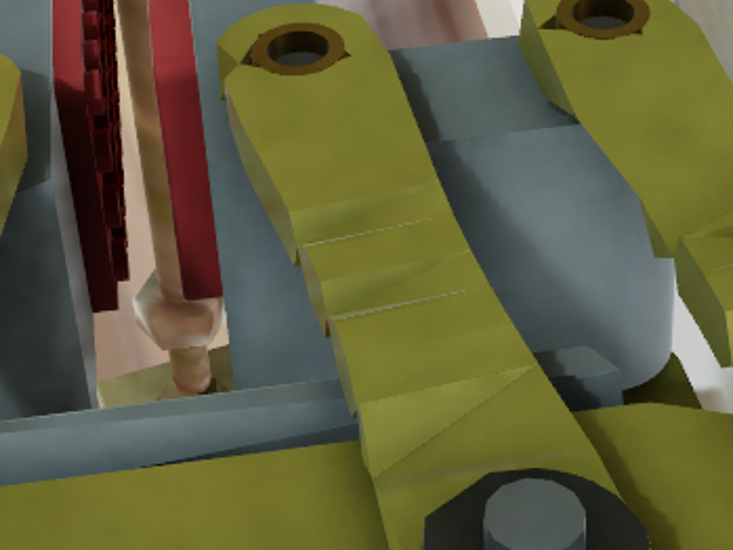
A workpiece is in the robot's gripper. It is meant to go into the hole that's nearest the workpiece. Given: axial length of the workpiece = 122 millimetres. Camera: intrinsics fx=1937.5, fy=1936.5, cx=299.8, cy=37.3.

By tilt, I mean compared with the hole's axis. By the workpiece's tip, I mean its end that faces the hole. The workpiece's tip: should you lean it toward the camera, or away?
toward
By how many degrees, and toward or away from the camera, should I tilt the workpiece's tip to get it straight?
6 degrees, toward the camera.
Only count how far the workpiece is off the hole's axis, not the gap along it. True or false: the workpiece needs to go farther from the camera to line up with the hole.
False
